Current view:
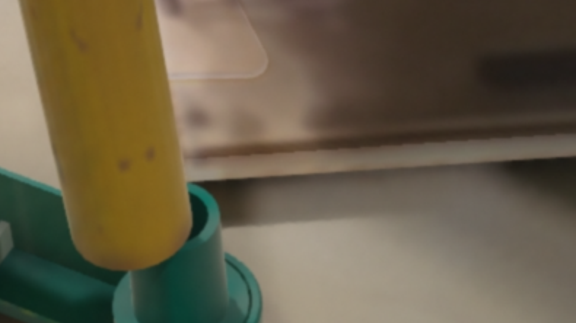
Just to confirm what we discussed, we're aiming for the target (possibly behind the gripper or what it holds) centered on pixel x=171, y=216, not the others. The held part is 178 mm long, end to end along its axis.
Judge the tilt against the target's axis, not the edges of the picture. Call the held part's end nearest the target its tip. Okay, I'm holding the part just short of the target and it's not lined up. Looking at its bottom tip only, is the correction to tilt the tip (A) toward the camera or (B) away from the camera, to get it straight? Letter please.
B
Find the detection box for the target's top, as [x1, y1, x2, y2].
[123, 181, 219, 253]
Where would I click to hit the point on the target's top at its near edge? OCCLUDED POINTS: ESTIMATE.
(175, 253)
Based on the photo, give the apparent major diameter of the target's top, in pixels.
96 px
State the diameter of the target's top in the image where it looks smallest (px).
71 px
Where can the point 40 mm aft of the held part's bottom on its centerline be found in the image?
(94, 41)
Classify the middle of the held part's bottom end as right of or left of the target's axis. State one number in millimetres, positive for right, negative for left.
-7
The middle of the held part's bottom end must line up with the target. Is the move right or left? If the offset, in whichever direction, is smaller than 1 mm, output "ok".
right
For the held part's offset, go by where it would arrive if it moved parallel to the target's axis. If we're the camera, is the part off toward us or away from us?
toward us
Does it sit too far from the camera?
No.
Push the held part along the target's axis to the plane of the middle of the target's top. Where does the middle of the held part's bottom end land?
(133, 238)
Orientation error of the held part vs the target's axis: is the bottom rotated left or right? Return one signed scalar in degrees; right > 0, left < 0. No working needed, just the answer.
3
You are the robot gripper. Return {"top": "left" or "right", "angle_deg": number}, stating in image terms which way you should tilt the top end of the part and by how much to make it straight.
{"top": "right", "angle_deg": 3}
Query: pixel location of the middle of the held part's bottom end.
(131, 225)
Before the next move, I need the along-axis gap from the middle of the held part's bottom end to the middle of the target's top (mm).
3 mm
